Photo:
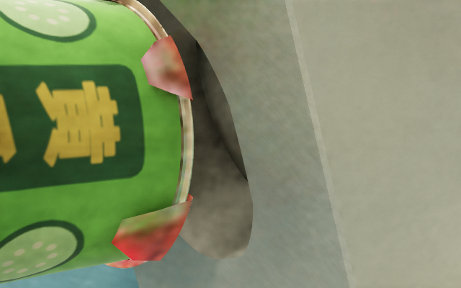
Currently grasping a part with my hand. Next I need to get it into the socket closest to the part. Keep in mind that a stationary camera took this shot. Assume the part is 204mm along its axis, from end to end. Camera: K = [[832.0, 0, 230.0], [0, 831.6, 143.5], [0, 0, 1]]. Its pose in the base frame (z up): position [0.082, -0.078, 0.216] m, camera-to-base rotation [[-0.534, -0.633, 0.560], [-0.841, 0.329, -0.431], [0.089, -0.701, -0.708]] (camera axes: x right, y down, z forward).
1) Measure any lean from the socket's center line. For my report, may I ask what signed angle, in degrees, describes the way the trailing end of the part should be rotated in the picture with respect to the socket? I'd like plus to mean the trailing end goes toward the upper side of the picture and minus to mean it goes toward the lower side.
-13.1°
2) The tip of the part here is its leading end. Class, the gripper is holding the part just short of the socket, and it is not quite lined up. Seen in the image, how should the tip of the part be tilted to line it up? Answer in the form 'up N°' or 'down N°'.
up 13.1°
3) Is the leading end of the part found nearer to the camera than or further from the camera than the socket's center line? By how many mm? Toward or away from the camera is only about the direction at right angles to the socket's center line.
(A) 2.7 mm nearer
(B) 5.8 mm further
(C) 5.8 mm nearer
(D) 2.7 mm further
B
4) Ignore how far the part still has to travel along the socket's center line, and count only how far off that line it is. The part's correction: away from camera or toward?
Toward the camera.
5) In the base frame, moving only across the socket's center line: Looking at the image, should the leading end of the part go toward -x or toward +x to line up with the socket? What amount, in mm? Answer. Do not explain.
-x, 7.6 mm
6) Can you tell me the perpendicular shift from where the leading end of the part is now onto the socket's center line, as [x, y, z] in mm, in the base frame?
[-7.6, 0.0, 1.0]
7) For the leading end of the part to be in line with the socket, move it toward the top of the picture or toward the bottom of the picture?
Down
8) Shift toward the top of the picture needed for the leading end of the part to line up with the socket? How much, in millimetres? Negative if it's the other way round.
-5.0
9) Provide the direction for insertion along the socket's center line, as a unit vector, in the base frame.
[0.00, -1.00, 0.00]
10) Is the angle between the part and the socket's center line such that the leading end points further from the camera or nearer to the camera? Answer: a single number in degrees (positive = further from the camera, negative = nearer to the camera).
16.1
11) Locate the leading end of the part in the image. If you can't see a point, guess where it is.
(112, 132)
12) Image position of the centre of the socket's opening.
(173, 131)
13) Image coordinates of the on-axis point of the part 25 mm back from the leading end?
(20, 138)
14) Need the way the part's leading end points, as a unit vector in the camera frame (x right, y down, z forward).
[0.75, -0.07, 0.66]
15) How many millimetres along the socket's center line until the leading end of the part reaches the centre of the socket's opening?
12.9 mm
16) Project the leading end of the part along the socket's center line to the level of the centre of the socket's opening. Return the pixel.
(158, 115)
